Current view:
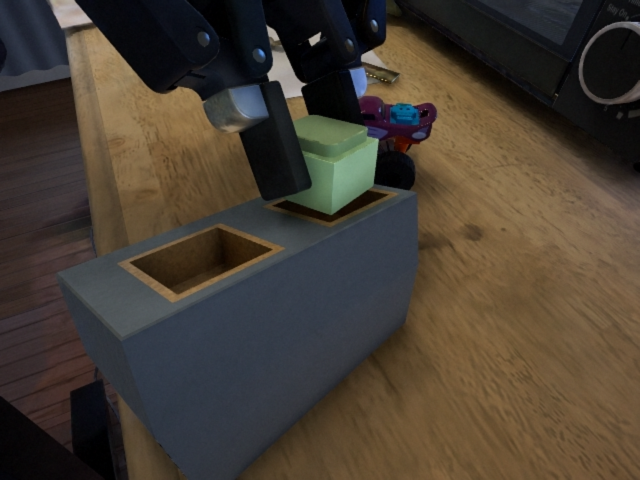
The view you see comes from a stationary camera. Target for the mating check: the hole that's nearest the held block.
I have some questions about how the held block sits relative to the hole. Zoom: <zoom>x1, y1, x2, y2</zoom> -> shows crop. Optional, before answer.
<zoom>220, 60, 490, 330</zoom>
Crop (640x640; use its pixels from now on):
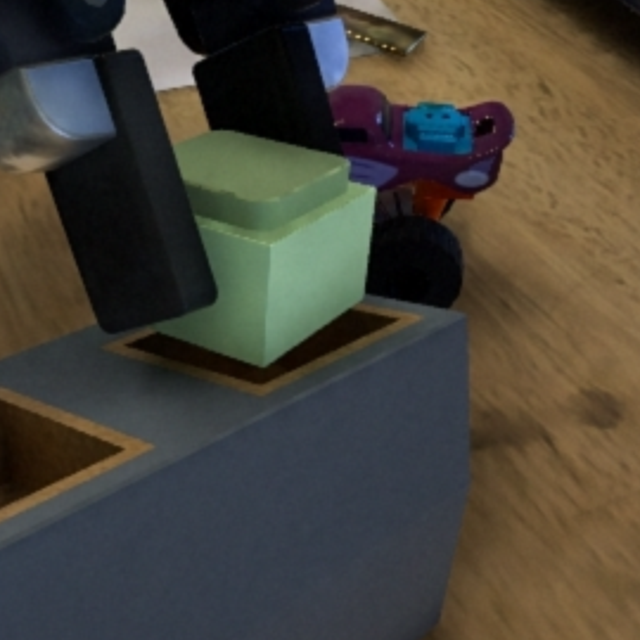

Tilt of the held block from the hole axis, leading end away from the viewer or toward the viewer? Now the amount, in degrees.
Away, 7°

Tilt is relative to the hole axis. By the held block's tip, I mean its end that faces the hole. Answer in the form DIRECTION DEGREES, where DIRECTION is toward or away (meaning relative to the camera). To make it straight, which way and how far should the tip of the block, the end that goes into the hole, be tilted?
toward 7

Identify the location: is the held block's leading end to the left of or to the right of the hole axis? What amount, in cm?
Left, 0.40 cm

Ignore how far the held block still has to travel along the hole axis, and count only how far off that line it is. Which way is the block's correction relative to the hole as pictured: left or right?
Right

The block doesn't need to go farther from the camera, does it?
No, it doesn't.

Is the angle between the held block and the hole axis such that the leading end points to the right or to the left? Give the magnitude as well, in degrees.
Left, 8°

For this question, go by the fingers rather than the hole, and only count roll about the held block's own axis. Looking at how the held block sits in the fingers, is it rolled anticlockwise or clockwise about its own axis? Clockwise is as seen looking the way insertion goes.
Anticlockwise

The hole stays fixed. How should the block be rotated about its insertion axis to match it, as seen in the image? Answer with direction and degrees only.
clockwise 12 degrees

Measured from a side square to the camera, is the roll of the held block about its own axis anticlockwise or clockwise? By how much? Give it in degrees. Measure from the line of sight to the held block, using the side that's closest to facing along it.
Clockwise, 32°

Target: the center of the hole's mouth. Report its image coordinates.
(261, 332)

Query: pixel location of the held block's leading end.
(233, 304)

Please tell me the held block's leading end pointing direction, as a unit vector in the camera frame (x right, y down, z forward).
[-0.05, 0.86, 0.52]

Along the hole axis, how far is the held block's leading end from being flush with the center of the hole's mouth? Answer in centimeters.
0.43 cm

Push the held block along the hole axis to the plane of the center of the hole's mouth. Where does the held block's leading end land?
(236, 329)

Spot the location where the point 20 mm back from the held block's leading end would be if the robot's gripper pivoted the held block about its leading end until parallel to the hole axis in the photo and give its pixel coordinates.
(219, 182)
